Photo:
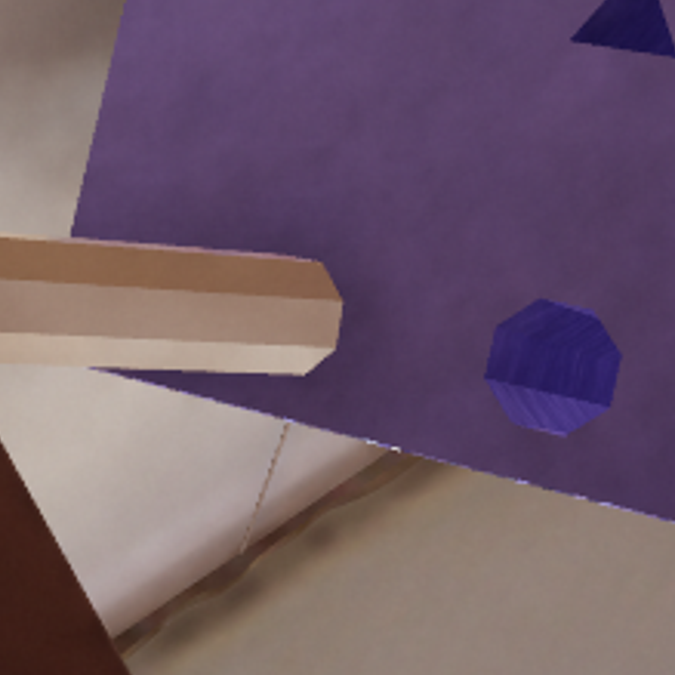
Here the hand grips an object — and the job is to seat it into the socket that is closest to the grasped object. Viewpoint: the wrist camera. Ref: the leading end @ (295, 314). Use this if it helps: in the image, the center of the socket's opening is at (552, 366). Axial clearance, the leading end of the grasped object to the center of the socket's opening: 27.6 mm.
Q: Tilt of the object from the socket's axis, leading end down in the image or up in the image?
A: up

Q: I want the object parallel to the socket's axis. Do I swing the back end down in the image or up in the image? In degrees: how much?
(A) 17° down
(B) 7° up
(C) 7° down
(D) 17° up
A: B

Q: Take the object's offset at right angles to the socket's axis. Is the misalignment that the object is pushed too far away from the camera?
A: Yes

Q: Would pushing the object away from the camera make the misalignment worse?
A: Yes

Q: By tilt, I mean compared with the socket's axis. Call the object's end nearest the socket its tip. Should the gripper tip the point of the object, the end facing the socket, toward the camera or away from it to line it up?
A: Away from it

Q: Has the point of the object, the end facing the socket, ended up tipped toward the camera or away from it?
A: Toward the camera

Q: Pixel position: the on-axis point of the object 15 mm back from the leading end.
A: (110, 303)

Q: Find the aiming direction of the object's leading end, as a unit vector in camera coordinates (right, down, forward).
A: [0.74, 0.09, 0.67]

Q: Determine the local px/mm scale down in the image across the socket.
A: 15.5

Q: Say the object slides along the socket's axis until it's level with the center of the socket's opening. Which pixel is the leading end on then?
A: (449, 353)

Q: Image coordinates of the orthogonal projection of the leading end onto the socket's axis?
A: (412, 329)
